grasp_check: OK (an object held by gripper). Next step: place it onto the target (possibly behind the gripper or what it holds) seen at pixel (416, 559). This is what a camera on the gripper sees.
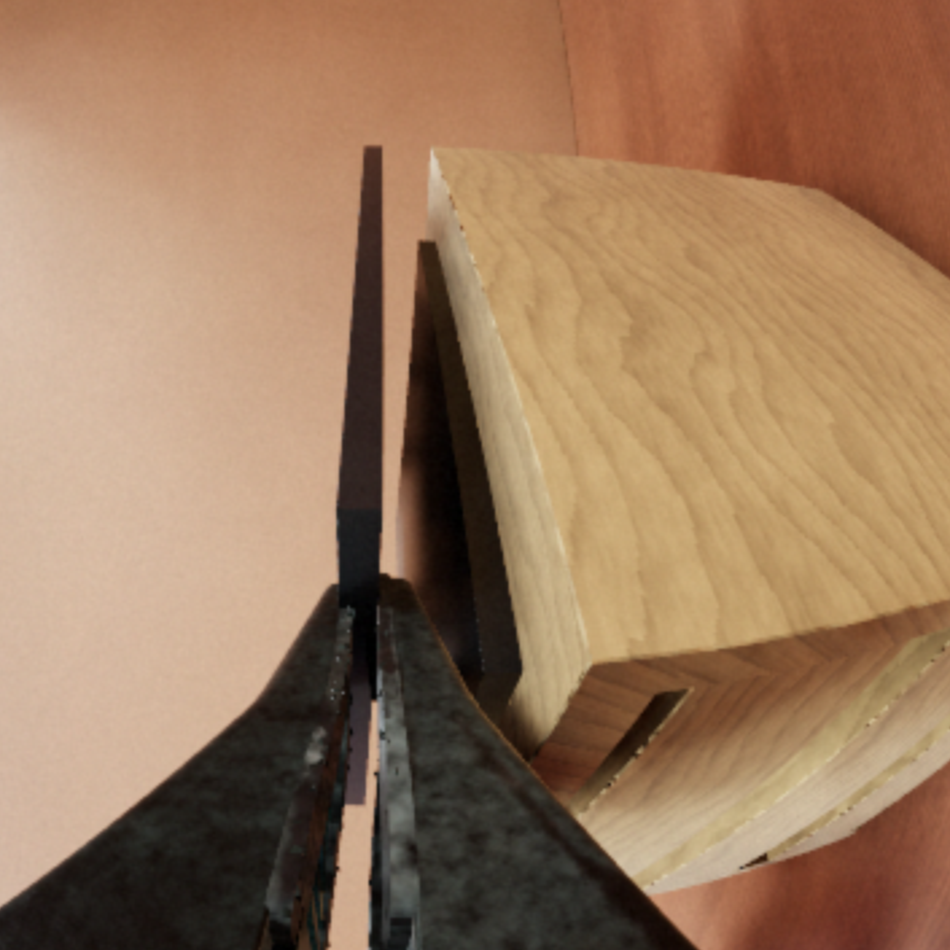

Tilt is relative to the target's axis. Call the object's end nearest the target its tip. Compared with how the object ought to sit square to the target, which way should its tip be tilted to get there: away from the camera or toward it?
Away from the camera
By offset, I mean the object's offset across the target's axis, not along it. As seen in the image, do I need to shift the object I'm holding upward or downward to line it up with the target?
downward
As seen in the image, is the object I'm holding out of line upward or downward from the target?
upward
